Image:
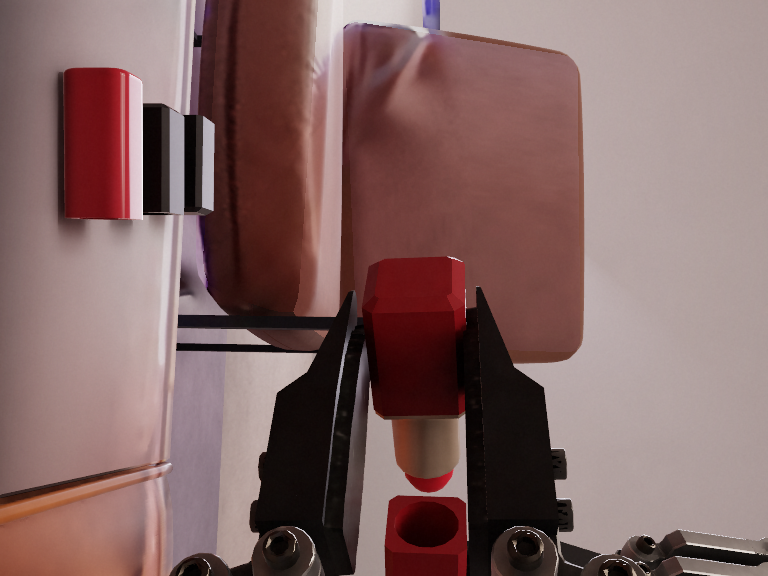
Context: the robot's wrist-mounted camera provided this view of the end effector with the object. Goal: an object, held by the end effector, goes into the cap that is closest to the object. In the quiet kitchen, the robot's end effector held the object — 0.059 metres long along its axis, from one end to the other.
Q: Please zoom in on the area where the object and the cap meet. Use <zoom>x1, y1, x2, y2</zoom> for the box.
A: <zoom>260, 196, 640, 576</zoom>
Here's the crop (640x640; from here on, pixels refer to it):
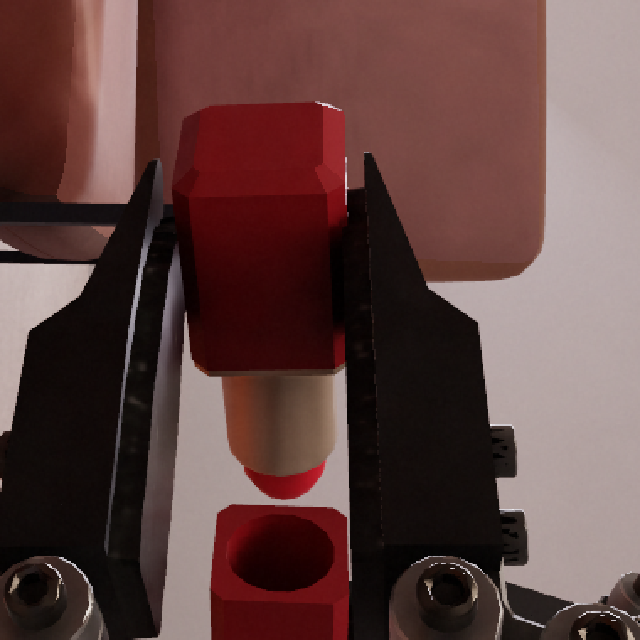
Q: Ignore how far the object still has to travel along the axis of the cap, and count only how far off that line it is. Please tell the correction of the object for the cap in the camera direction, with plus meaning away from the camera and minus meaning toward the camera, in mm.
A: +4 mm
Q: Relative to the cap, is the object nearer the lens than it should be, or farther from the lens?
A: Nearer
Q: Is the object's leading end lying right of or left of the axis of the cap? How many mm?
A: Right, 1 mm
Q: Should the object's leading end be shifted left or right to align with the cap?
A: Left
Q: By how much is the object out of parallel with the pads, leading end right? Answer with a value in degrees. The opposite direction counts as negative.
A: 0
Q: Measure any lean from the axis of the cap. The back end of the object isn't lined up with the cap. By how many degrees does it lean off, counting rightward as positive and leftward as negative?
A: -3°
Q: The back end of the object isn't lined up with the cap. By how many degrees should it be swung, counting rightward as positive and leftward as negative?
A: +3°
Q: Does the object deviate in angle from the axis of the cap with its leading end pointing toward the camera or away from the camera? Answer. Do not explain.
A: Away
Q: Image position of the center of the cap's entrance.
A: (280, 551)
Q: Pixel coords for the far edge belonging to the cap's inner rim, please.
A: (280, 513)
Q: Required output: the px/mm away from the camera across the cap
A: 4.7
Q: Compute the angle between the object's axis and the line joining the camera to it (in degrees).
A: 44°
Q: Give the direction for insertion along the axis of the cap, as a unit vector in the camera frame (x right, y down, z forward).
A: [0.02, 0.89, 0.46]
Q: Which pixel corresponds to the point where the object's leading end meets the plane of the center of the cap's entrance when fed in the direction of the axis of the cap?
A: (285, 572)
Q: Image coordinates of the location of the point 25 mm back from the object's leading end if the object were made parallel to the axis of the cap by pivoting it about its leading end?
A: (286, 341)
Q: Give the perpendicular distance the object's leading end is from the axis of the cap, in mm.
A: 4 mm
